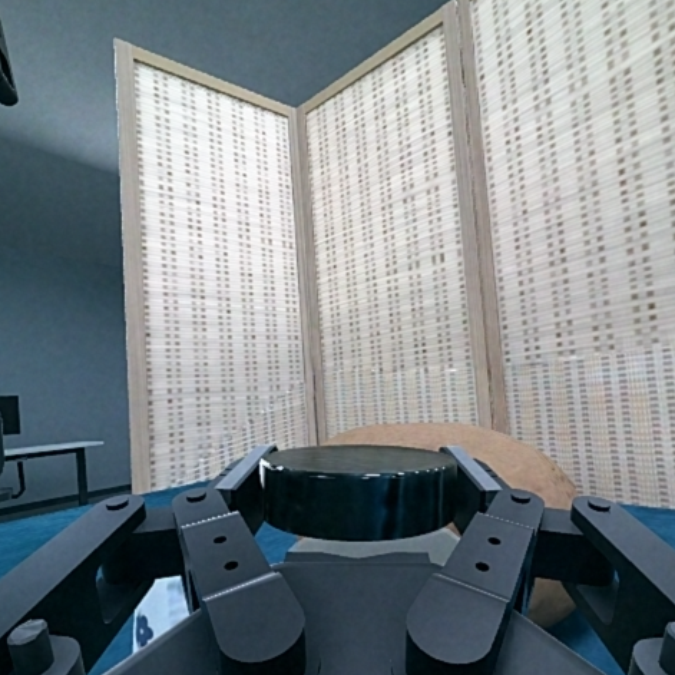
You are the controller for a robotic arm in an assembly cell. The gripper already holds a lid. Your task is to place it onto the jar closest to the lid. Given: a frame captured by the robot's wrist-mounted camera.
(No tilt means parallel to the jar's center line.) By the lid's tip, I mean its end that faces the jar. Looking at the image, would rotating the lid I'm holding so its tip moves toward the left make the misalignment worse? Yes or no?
Yes

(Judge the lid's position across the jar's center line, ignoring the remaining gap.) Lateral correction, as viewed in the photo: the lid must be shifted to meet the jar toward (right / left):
Right

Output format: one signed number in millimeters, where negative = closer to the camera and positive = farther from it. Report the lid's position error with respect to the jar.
3.0

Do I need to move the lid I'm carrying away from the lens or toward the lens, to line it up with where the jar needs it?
I need to move it toward the lens.

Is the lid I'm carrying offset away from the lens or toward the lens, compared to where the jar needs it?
It's offset away from the lens.
